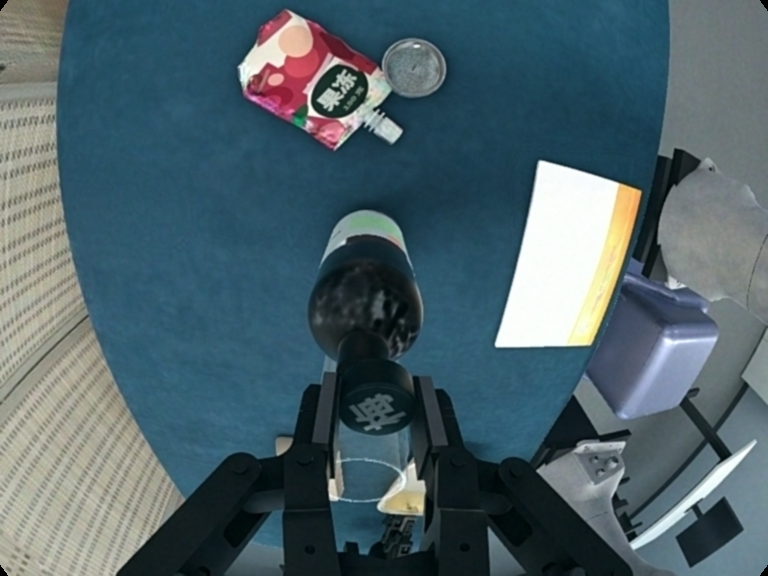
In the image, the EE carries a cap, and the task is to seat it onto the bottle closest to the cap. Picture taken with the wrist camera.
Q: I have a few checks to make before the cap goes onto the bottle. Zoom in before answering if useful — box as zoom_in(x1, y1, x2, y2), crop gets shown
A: zoom_in(300, 280, 460, 440)
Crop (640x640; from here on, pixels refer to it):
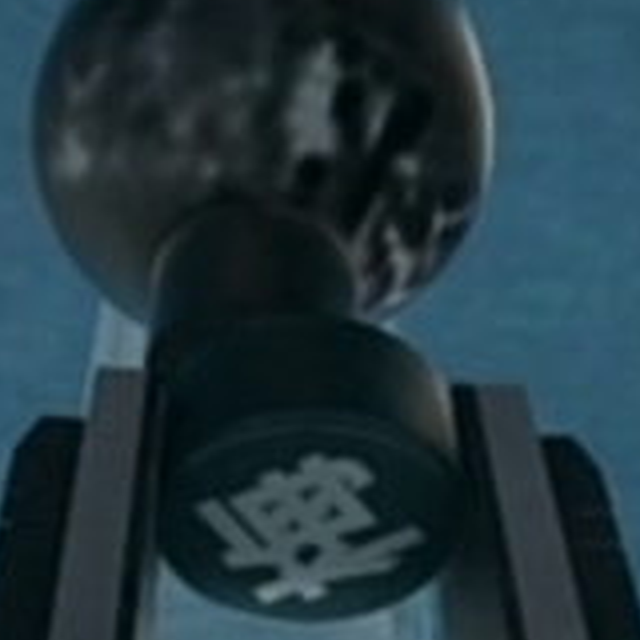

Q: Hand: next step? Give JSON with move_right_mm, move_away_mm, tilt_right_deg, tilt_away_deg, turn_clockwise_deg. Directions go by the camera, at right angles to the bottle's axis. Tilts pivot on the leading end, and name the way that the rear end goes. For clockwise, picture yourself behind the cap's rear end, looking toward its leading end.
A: {"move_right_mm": -5.3, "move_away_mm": 1.8, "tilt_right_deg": 0, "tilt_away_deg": 2, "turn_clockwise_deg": 0}
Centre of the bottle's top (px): (254, 383)
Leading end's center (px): (305, 426)
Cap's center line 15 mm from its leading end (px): (309, 533)
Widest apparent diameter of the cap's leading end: 292 px
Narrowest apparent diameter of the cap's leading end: 212 px
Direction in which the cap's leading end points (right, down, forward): [-0.04, -0.43, 0.90]
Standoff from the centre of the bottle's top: 9 mm
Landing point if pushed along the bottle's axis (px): (303, 371)
